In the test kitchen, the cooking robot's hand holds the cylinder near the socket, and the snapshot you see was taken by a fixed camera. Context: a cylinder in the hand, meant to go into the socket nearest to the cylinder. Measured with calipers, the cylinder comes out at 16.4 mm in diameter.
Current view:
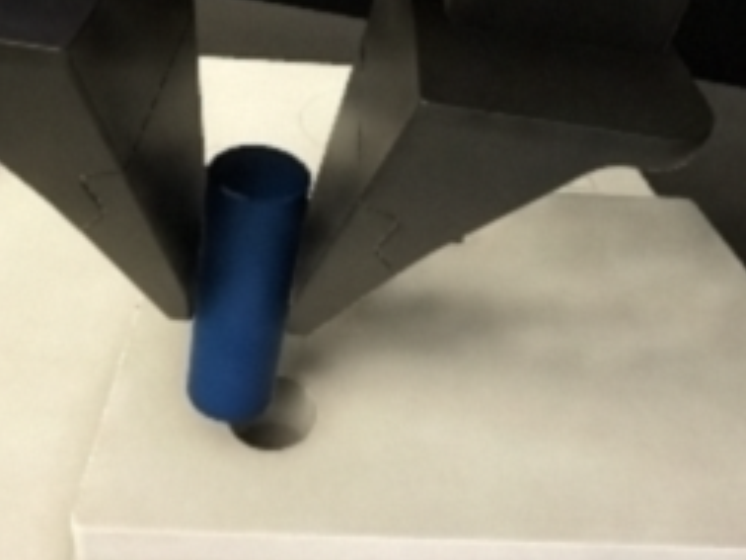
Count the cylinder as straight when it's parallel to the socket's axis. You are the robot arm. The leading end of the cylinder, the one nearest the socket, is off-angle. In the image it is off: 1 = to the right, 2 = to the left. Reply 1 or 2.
2
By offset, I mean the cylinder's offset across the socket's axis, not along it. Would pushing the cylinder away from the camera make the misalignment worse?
Yes
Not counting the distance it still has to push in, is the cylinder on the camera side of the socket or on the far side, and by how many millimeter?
On the far side, 2.7 mm.
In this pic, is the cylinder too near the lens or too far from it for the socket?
Too far
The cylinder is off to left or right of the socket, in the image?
Left
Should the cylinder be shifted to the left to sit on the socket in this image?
No
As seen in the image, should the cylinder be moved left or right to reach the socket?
Right
